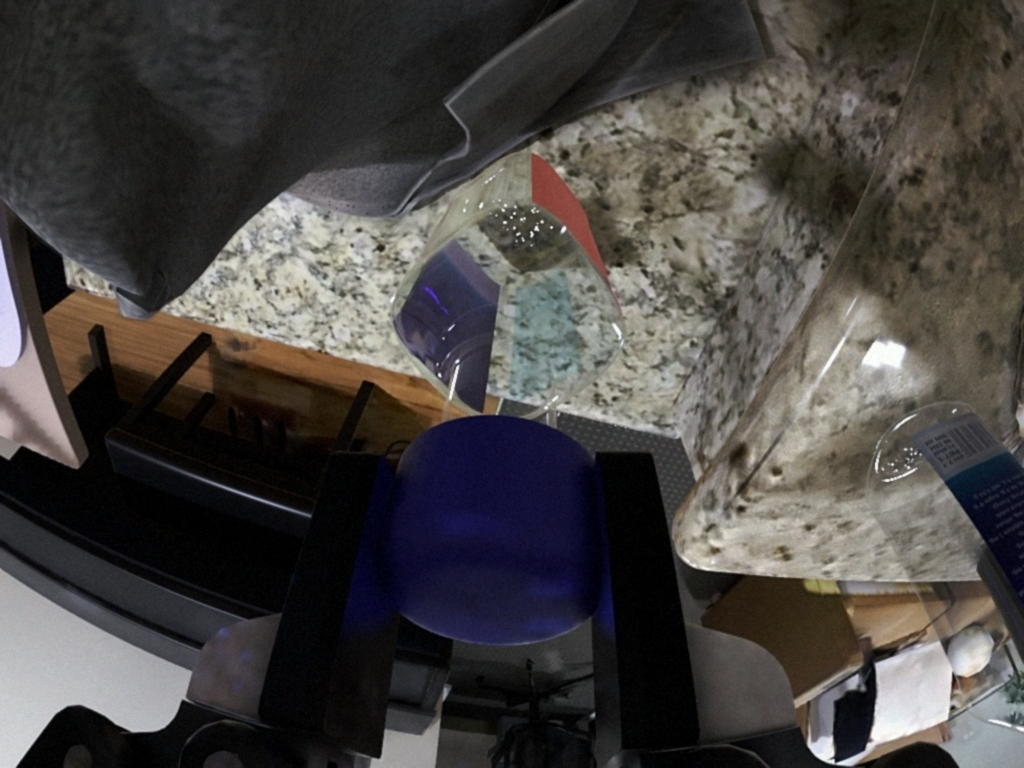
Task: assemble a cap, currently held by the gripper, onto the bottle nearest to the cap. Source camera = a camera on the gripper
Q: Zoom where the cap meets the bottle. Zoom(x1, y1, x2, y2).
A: zoom(330, 100, 880, 650)
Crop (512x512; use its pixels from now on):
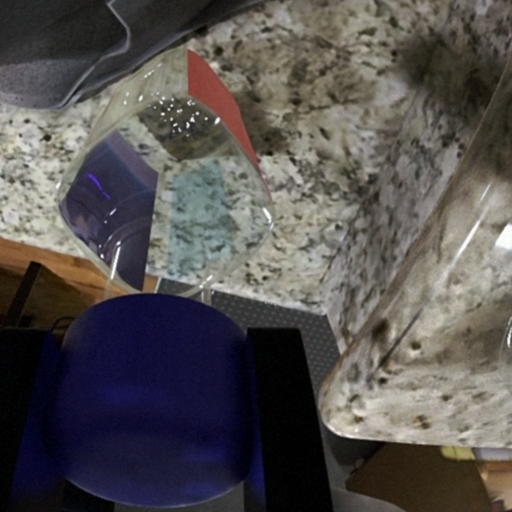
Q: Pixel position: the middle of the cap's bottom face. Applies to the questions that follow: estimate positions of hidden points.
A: (157, 364)
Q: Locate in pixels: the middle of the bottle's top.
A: (157, 305)
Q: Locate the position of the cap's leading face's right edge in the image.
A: (252, 371)
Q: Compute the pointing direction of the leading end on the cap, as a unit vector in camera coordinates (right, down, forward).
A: [0.06, -0.60, 0.80]
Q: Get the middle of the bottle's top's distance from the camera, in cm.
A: 10.8 cm
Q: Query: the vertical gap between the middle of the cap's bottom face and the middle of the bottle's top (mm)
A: 31.7
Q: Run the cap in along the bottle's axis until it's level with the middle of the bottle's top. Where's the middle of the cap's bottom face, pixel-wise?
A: (164, 255)
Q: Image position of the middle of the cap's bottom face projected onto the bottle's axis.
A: (148, 415)
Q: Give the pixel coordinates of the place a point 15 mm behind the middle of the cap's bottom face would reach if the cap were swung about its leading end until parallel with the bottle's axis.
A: (152, 441)
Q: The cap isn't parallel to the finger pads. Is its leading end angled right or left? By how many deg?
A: 1.6 degrees right
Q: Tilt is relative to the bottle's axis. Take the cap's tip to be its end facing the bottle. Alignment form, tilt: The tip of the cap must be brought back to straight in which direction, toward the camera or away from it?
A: The tip must be brought back 2.2° away from the camera.
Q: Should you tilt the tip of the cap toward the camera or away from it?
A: away
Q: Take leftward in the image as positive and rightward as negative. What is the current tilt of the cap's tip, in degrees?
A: -1.6°
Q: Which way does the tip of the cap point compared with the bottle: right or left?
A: Right
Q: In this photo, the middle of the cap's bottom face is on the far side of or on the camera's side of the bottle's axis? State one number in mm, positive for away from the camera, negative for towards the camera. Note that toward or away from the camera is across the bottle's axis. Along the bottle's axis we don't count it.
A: -14.3
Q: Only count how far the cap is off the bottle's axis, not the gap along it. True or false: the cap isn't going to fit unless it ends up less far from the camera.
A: False
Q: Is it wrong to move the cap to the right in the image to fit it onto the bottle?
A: Yes
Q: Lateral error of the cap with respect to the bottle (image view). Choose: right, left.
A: Right
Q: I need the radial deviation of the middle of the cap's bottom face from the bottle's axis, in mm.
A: 14.3
